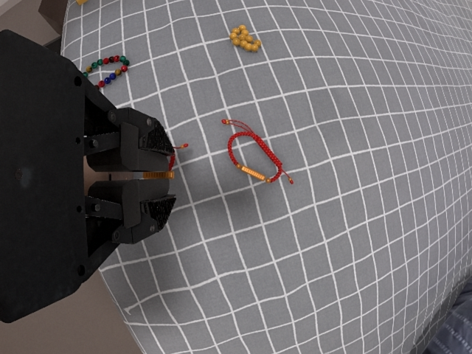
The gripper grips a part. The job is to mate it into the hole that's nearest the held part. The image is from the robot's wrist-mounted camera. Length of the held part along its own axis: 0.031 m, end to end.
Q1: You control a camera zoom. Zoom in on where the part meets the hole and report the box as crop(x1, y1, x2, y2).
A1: crop(100, 110, 200, 210)
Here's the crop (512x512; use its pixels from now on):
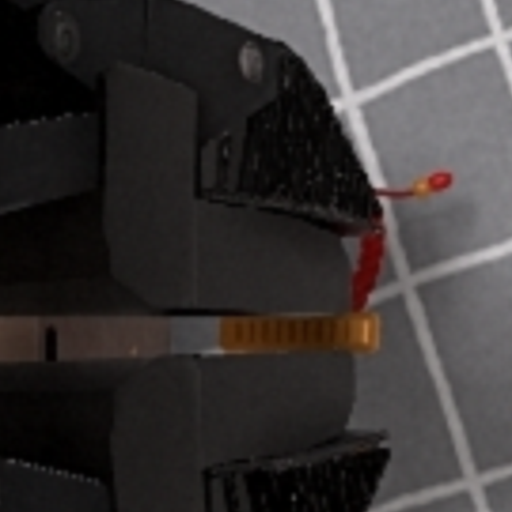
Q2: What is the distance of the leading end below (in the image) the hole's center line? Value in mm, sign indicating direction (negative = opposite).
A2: -2.7
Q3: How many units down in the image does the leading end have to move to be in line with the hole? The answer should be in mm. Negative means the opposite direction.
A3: +2.7
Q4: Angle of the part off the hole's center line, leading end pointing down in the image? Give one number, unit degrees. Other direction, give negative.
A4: 0
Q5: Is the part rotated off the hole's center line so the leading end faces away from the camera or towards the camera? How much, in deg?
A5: Away, 11°
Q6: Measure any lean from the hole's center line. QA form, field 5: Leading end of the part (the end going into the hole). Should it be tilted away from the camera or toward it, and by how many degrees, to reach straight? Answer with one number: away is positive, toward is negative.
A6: -11°
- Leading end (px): (220,332)
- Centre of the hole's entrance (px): (51,348)
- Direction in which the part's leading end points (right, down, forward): [-1.00, 0.00, 0.07]
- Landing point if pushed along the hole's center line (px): (51,333)
